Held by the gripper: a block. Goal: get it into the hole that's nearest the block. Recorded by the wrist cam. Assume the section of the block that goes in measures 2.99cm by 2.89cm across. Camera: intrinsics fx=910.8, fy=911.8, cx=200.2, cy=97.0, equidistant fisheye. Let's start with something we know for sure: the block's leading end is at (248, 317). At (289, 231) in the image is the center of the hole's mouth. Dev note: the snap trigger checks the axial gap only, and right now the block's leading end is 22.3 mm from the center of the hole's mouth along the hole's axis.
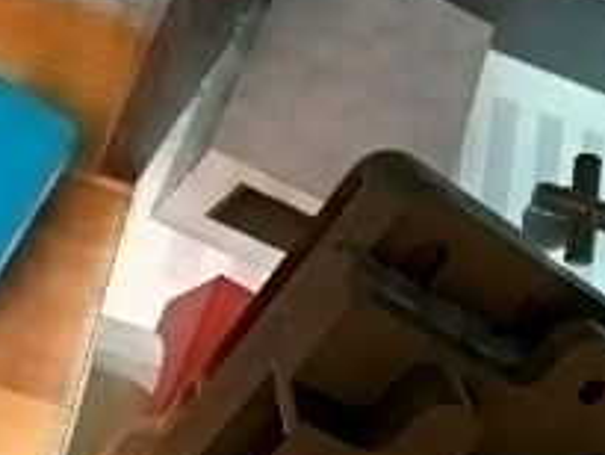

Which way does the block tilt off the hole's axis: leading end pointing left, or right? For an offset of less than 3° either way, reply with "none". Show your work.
Leading end at (248, 317)
10 mm back along its center line: (232, 356)
If it were straight, that would be at (232, 357)
The difference has a component of 0.2 px right
At about 4.49 px/mm, that's 0.2 / 4.49 = 0.0 mm
Its tail end leans asin(0.0 / 10) = 0° that way
=> none
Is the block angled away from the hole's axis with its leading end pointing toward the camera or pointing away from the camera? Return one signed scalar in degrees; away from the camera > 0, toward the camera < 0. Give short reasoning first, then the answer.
If it were straight, the block would be seen about 78° from end-on
It's seen about 69° from end-on
Its tail end leans 78 - 69 = 9° toward the camera, so its leading end points away from the camera
=> 9
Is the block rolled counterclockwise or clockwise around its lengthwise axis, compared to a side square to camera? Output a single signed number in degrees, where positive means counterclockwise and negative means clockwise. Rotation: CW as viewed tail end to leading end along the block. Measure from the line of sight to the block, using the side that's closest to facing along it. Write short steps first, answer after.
Across its leading end, its midline runs from (192, 286) to (300, 346)
Square to the camera, that would run from (186, 293) to (310, 340)
So it's rolled about 22° clockwise
=> -22
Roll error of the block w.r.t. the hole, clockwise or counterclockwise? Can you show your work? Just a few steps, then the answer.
Across its leading end, its midline runs from (192, 286) to (300, 346)
Matched to the hole, that would run from (189, 288) to (305, 344)
So it's rolled about 9° clockwise
=> Clockwise
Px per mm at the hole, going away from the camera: 1.3
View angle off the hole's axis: 72°
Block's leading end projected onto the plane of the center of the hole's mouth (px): (282, 229)
